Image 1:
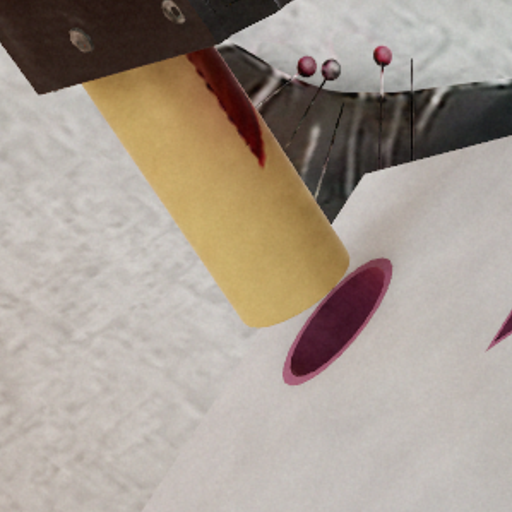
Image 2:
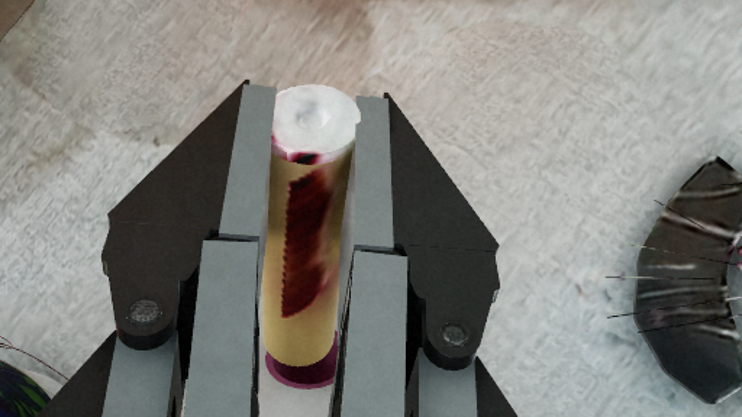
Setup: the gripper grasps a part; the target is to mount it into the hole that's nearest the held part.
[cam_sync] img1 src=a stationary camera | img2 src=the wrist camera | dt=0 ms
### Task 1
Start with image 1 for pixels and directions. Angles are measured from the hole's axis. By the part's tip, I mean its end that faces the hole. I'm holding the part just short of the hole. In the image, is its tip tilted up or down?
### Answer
Down

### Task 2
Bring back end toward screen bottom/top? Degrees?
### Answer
Toward screen bottom, 16°

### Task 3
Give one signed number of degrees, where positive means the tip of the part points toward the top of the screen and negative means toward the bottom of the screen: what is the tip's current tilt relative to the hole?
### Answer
-16

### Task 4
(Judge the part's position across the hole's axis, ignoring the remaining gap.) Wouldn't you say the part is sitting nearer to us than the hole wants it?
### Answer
Yes

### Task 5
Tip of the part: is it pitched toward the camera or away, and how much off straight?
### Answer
Away, 5°

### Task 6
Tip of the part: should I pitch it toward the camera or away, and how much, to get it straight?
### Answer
Toward, 5°

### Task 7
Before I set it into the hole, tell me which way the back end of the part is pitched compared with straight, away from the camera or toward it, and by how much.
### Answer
Toward the camera by 5°
